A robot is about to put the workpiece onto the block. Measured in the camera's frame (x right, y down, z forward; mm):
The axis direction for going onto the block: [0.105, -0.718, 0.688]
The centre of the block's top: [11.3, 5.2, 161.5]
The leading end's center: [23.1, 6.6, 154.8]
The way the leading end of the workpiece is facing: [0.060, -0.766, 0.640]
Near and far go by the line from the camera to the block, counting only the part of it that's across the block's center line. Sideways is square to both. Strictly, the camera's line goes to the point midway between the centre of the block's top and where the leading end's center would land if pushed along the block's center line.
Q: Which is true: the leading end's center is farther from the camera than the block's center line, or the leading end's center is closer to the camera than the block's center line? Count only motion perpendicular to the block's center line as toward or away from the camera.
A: closer
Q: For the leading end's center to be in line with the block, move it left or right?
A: left
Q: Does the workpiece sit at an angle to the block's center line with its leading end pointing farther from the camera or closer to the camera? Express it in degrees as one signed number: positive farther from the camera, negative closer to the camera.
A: -4
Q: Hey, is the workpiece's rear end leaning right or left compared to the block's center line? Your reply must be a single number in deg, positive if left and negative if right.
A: -2
